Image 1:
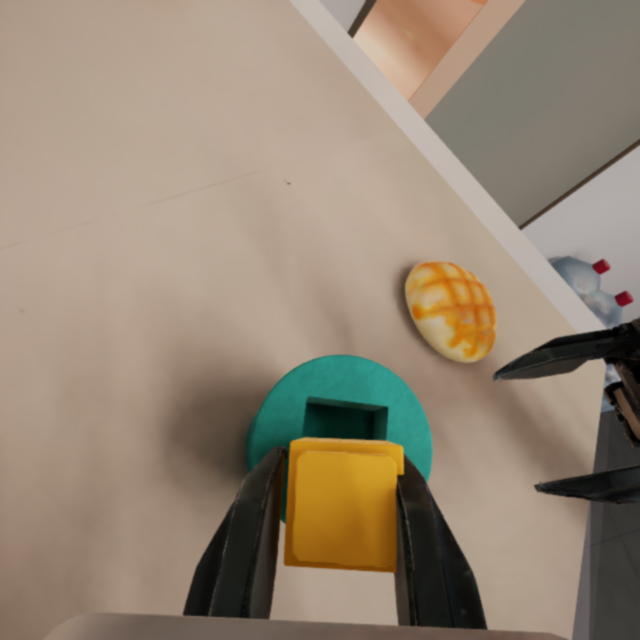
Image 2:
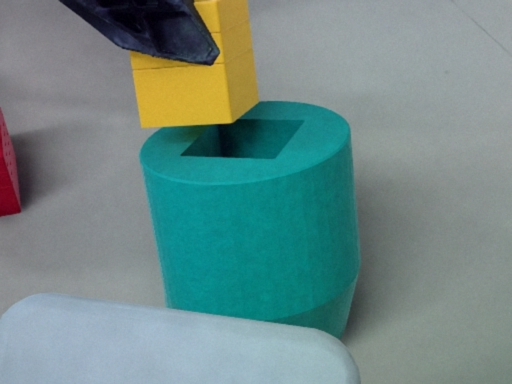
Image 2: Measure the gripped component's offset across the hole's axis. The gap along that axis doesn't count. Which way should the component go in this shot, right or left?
It should go right.

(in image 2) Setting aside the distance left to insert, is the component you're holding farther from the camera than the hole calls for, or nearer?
Farther

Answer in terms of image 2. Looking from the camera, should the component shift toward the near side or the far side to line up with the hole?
Near side

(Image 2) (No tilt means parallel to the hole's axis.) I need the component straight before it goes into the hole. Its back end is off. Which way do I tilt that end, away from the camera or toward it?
Toward the camera.

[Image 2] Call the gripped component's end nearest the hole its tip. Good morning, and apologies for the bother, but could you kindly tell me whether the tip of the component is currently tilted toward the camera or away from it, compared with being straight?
Toward
